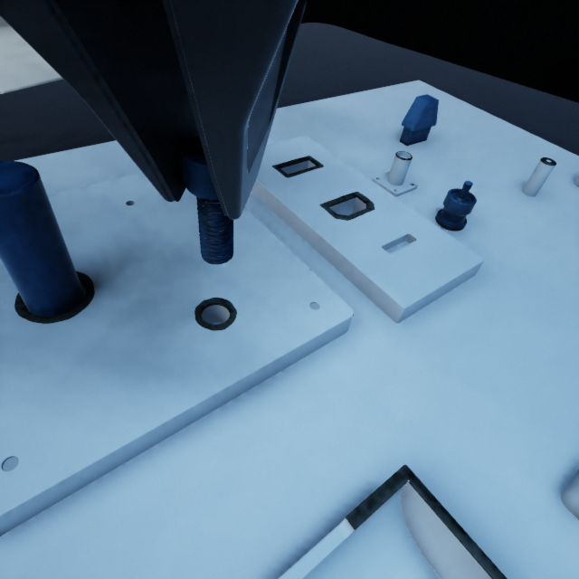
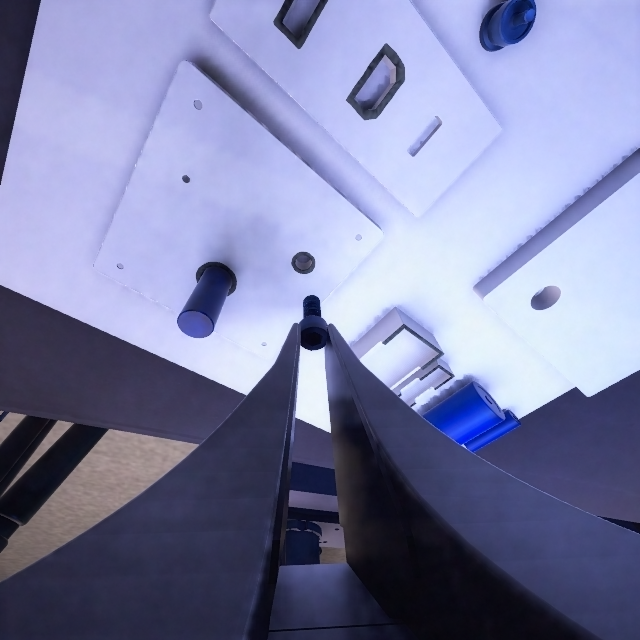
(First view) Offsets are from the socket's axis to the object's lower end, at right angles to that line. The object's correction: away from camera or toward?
Away from the camera.

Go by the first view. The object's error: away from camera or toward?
Toward the camera.

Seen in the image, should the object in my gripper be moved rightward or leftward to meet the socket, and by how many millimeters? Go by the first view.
Leftward, 1 mm
